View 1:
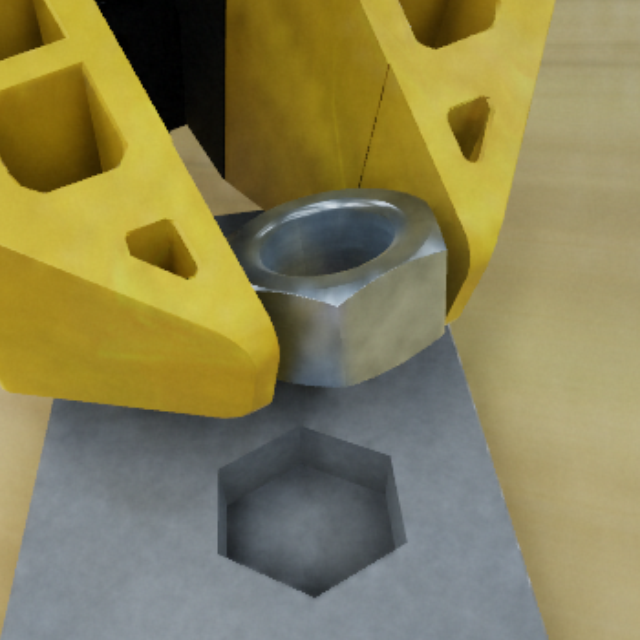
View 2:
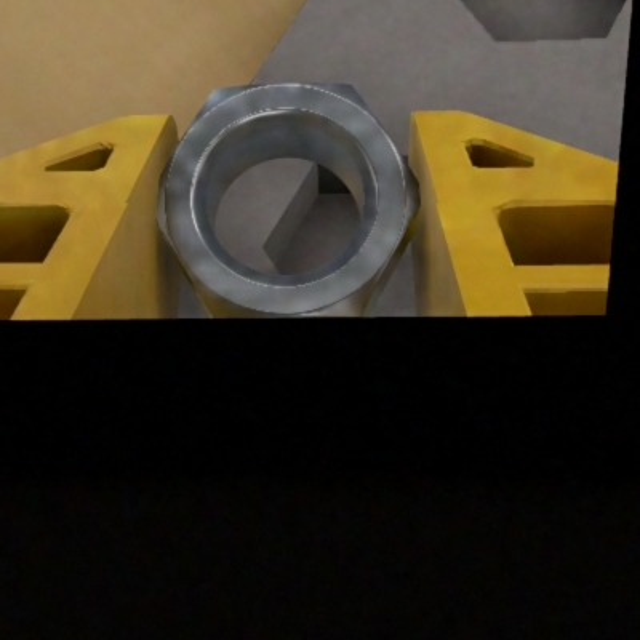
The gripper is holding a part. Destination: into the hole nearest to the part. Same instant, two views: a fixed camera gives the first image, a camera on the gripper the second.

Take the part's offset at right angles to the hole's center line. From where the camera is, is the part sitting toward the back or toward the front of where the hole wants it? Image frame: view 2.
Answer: front
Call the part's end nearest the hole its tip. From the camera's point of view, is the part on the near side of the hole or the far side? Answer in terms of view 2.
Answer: The near side.
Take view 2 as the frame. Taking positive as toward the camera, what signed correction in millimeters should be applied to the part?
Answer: -7.9 mm
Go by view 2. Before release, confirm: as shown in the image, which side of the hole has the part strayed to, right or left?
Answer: Left
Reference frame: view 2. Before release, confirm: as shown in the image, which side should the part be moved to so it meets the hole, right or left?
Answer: Right
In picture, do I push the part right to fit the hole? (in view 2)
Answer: Yes
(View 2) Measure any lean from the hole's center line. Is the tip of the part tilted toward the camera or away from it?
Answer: away
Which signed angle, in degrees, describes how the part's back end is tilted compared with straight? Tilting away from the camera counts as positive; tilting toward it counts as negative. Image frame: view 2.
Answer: -10°
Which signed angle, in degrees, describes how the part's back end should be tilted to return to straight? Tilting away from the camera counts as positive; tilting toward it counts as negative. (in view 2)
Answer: +10°
